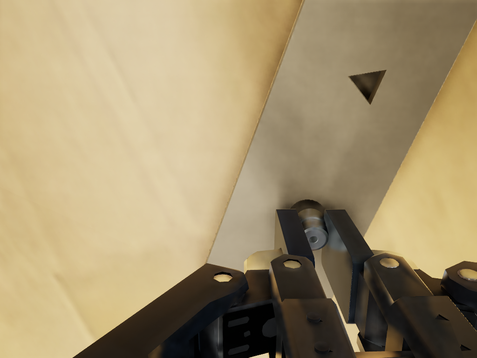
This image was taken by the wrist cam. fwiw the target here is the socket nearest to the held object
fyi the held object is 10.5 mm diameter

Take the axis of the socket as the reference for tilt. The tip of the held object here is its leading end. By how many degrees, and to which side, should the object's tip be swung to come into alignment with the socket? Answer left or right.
8 degrees, right
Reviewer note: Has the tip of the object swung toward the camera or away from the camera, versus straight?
The tip has swung 10° toward the camera.
